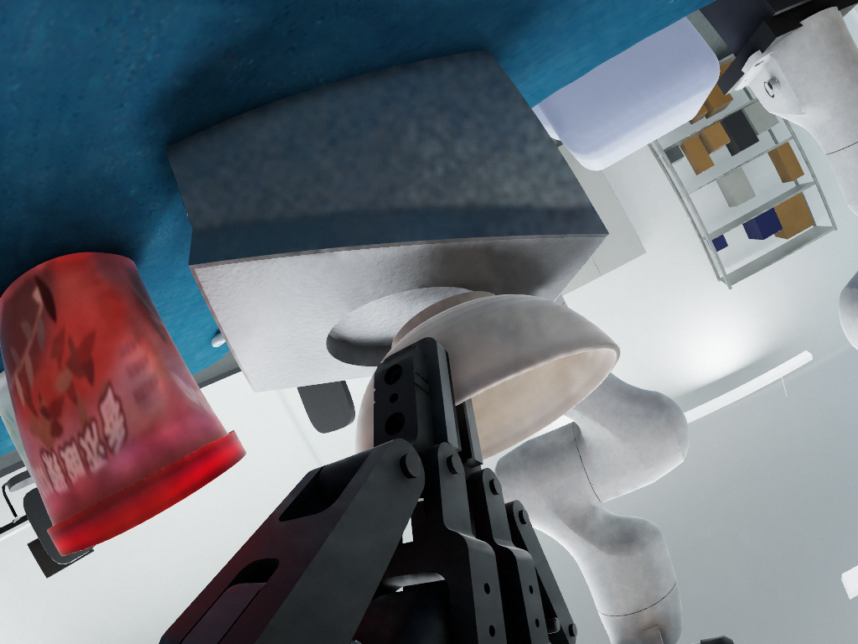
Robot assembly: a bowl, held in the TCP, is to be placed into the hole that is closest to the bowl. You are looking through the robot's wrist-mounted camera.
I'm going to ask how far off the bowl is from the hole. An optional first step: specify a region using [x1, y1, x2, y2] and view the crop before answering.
[240, 130, 640, 530]
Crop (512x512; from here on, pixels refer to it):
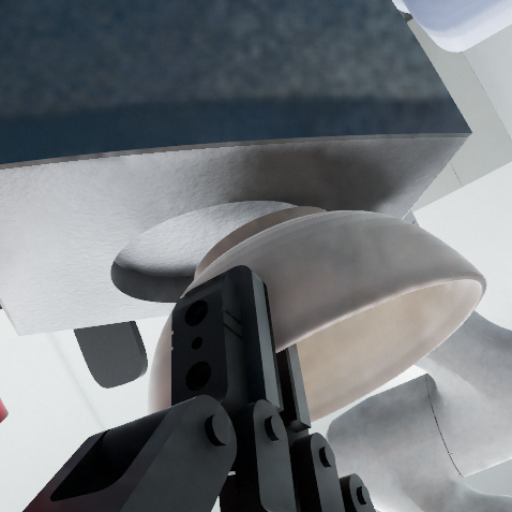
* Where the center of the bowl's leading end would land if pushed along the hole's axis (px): (260, 240)
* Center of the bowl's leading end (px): (265, 256)
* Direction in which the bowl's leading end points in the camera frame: [-0.38, -0.78, 0.50]

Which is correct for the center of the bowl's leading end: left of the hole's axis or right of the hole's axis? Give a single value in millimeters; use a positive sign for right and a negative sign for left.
18

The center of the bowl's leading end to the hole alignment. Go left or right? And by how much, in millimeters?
18 mm left
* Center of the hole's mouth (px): (215, 259)

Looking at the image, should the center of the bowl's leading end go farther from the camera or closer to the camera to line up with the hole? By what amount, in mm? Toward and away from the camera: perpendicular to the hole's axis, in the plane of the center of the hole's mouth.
5 mm farther

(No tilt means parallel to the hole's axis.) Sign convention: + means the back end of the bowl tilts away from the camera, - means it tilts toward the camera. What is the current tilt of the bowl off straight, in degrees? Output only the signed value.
-5

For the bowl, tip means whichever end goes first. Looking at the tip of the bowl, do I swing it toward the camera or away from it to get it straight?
Toward
